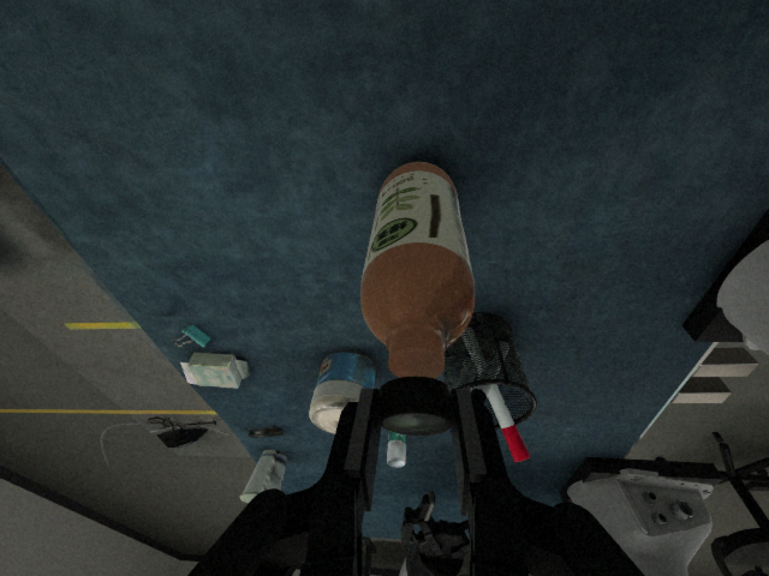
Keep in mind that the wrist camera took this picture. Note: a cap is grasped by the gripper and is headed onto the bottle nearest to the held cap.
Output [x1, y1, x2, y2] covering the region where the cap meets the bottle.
[340, 260, 500, 420]
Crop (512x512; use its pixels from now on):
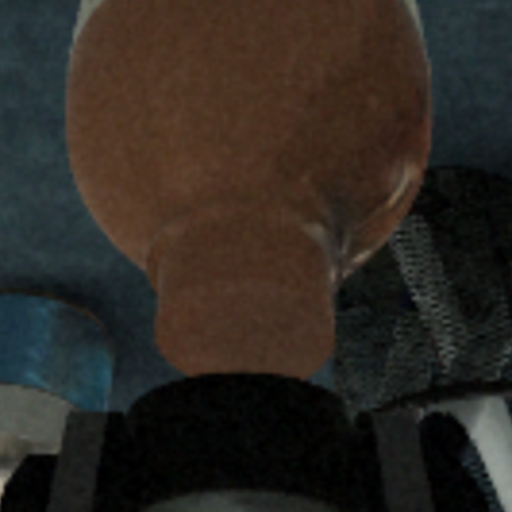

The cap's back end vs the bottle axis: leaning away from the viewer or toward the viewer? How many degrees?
Away, 9°

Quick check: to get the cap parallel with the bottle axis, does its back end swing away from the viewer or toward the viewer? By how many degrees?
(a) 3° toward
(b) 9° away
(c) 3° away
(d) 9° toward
d

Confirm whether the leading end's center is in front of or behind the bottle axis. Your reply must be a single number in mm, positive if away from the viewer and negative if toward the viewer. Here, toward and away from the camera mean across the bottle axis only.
-2.9

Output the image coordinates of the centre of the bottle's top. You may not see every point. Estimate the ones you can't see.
[245, 339]

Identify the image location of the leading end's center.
[240, 416]

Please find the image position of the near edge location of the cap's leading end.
[240, 363]

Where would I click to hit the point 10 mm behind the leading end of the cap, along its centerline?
[239, 493]

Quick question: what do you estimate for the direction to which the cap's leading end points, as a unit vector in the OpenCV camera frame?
[0.08, -0.75, 0.66]

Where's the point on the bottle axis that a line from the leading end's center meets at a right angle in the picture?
[244, 429]

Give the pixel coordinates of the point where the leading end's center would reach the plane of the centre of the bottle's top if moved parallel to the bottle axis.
[241, 326]

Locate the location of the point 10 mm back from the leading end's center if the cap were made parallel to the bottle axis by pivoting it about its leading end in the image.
[239, 487]
